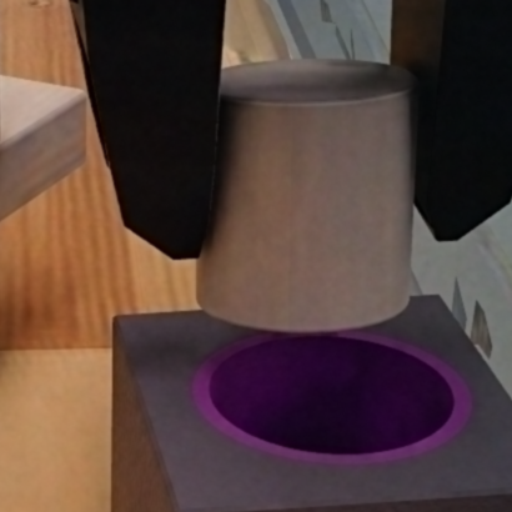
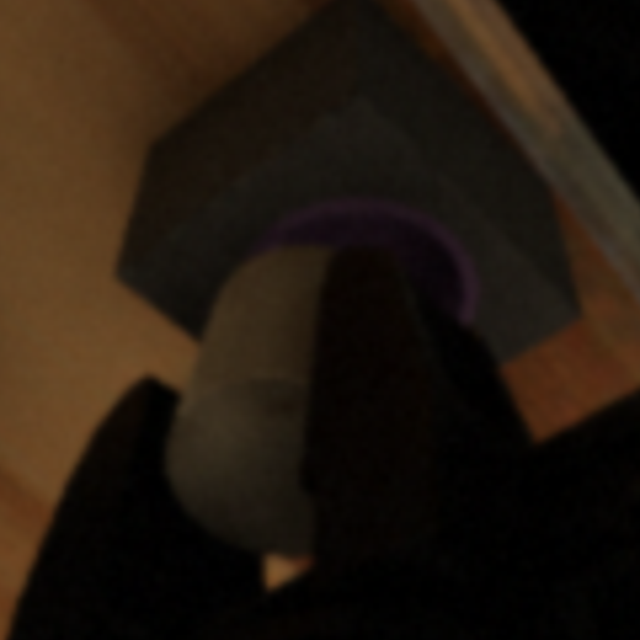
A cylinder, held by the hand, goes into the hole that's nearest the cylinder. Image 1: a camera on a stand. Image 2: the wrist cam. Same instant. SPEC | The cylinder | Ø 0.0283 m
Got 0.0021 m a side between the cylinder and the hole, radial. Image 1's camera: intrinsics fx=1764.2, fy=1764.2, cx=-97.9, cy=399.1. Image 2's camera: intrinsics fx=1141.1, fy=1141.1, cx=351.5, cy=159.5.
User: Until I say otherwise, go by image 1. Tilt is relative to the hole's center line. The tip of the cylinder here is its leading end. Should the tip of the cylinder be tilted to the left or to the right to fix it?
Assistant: The tip should be tilted to the left.
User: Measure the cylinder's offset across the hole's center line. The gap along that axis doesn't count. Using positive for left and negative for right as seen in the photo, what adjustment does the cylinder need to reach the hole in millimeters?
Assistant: -4.7 mm
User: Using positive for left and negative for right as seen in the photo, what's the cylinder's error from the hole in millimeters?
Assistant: +4.7 mm
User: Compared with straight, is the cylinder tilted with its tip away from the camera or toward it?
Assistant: It's tilted with its tip toward the camera.
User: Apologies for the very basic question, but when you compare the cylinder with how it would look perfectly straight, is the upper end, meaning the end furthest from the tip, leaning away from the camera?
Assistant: Yes
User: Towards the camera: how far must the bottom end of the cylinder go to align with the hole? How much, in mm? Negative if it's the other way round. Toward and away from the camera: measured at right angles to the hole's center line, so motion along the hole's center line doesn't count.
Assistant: 5.7
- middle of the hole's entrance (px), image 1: (329, 391)
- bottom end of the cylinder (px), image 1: (301, 300)
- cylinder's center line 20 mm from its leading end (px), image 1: (304, 156)
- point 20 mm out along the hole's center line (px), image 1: (340, 258)
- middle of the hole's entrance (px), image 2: (357, 296)
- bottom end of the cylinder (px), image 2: (311, 328)
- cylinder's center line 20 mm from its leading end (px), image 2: (291, 418)
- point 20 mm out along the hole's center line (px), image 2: (358, 389)
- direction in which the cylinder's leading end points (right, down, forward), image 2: [0.10, -0.45, 0.89]
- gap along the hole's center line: 10.8 mm
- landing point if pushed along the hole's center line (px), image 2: (313, 280)
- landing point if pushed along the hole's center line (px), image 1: (296, 369)
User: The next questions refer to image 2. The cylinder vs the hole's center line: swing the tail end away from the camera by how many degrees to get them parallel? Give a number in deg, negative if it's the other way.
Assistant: 6
